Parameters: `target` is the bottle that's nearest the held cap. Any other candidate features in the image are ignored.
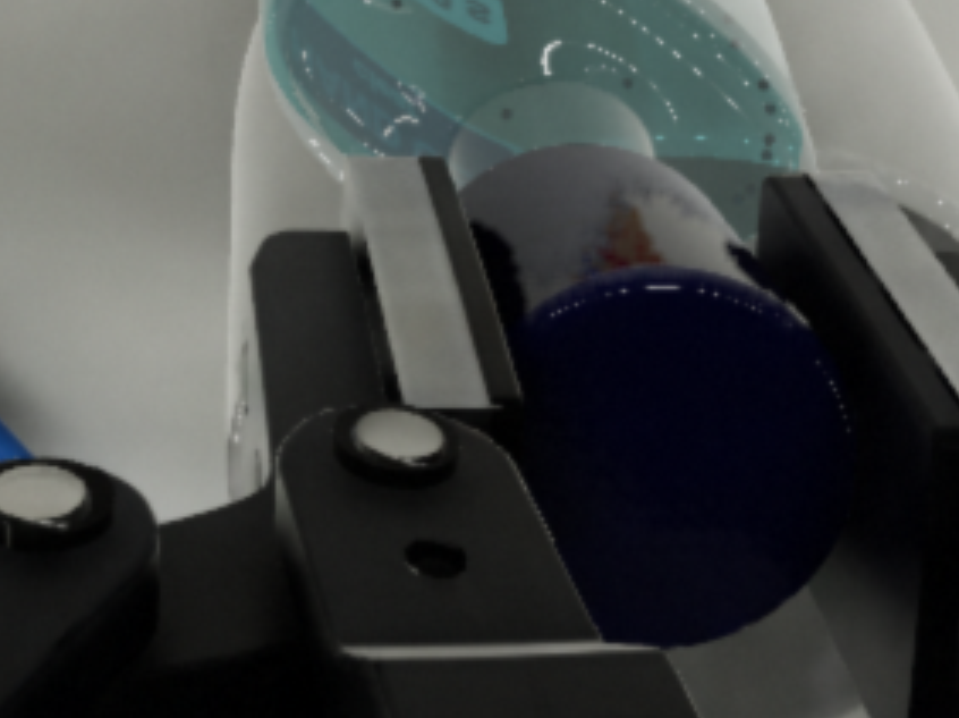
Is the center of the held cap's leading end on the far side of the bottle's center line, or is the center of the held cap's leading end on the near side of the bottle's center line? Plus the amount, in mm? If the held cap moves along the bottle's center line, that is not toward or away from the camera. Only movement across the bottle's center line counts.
near side, 0.2 mm

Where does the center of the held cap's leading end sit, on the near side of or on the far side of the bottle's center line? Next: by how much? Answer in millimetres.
near side, 0.2 mm

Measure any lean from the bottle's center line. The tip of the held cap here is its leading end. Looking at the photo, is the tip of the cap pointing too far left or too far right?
It's pointing too far left.

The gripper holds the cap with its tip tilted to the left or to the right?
The tip is tilted to the left.

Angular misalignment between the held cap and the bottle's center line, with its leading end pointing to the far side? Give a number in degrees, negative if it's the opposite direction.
19

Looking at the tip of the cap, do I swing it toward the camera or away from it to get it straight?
Toward

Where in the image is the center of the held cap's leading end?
[574, 304]

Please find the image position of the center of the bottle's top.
[552, 164]

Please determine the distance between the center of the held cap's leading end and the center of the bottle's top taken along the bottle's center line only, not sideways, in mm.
16.1 mm

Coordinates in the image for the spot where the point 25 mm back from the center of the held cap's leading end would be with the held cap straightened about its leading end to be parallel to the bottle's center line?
[628, 577]

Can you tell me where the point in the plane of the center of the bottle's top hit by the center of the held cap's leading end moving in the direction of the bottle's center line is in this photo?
[546, 163]

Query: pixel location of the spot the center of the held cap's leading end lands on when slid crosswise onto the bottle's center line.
[580, 305]
